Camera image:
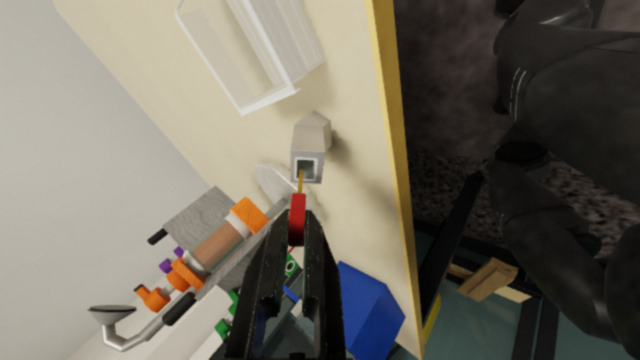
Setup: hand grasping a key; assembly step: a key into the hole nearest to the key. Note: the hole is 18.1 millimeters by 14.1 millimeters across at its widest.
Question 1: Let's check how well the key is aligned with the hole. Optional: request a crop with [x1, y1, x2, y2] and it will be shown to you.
[250, 130, 350, 230]
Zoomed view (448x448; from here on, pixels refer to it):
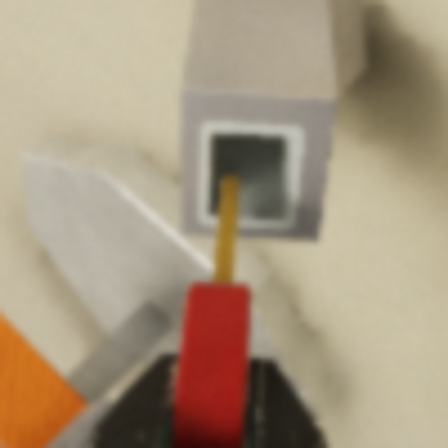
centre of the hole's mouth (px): [249, 178]
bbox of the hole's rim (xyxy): [207, 131, 294, 220]
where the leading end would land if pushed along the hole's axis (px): [231, 187]
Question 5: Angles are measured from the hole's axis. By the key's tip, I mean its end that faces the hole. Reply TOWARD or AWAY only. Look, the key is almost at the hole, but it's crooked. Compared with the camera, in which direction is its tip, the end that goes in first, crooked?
TOWARD
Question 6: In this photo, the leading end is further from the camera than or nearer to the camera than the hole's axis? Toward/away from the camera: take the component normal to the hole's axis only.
further
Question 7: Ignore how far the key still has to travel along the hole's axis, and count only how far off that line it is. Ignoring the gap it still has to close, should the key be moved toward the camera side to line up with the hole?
Yes
